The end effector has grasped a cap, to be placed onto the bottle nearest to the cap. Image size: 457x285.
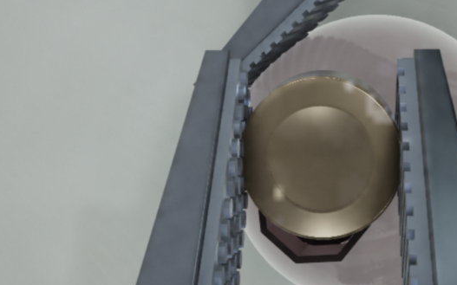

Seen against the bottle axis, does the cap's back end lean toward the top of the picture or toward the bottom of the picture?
Down

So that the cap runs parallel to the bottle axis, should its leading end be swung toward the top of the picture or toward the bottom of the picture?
Down

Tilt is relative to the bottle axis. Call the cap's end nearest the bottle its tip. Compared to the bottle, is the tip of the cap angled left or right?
Left.

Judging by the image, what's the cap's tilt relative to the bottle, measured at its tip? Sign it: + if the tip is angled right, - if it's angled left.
-9°

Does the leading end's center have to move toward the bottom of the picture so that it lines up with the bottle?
Yes

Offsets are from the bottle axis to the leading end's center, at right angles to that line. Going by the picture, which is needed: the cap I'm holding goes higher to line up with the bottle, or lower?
lower

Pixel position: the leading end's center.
[324, 145]

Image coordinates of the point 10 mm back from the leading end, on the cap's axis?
[321, 154]

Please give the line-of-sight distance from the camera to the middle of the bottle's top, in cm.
16.7 cm

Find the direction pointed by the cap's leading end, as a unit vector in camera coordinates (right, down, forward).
[0.08, 0.00, 1.00]

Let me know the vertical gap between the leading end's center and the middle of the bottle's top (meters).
0.0026 m

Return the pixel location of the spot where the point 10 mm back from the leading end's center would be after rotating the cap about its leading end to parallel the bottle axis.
[312, 151]
